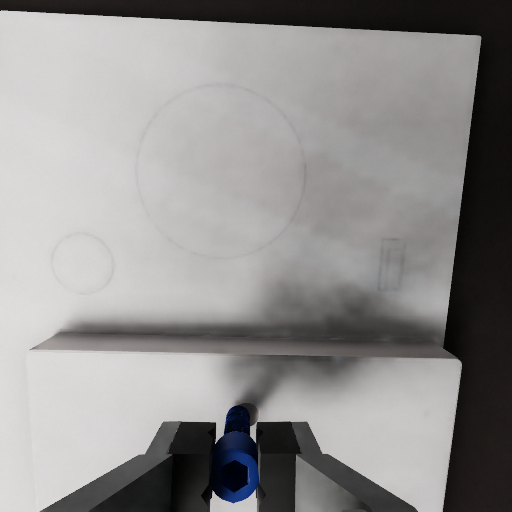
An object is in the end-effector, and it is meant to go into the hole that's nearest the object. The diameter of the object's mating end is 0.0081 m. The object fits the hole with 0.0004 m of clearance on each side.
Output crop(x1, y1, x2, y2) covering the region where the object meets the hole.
crop(160, 342, 330, 512)
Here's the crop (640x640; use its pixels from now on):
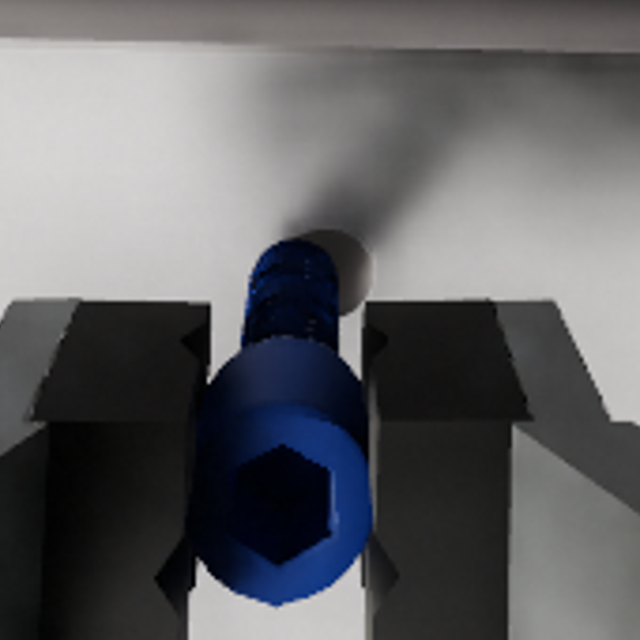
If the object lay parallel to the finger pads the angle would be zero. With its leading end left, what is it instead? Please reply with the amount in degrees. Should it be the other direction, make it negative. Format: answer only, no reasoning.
-1
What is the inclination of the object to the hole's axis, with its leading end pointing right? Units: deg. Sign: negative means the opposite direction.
0
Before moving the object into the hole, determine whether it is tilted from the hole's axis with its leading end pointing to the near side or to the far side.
far side
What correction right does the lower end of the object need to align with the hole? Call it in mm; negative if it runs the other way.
2.9
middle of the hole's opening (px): (324, 275)
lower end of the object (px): (294, 281)
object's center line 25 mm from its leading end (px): (282, 469)
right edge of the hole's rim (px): (373, 276)
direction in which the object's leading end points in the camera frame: [-0.03, 0.07, 1.00]
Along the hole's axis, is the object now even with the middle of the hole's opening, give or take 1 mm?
yes
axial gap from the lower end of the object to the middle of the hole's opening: 1.0 mm
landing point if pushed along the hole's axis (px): (294, 273)
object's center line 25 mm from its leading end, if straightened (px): (278, 537)
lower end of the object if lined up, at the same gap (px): (324, 283)
